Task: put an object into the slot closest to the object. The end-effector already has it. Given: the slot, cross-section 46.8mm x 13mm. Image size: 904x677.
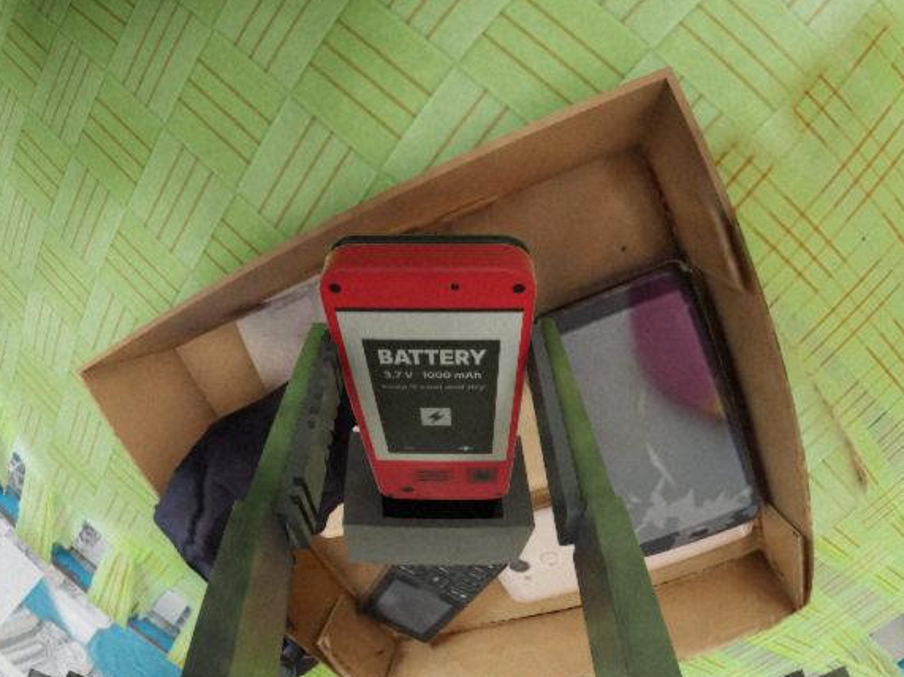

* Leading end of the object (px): [444, 485]
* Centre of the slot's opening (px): [442, 504]
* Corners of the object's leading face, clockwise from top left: [391, 470], [498, 470], [500, 500], [388, 499]
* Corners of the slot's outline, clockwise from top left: [381, 488], [500, 489], [504, 518], [380, 517]
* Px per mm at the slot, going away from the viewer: 2.2
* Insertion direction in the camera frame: [-0.14, 0.80, 0.58]
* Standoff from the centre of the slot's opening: 11.7 mm
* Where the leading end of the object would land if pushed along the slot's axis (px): [442, 500]
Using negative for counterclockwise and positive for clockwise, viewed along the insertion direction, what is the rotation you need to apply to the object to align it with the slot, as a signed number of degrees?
-3°
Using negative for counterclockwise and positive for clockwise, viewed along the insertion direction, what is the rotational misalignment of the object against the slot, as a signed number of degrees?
+3°
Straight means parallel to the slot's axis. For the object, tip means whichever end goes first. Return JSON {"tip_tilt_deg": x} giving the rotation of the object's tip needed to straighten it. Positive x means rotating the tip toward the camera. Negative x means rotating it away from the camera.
{"tip_tilt_deg": 6}
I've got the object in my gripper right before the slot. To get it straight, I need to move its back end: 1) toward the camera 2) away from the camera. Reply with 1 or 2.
2
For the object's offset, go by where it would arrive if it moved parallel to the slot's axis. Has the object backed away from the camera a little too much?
Yes
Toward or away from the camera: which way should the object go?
Toward the camera
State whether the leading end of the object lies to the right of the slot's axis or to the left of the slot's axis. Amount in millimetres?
0.3 mm left
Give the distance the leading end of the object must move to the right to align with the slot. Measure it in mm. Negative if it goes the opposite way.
0.3
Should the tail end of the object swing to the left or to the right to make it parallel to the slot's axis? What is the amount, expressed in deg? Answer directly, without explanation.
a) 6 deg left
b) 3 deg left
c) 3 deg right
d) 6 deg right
d
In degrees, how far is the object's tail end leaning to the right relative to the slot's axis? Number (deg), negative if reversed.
-6
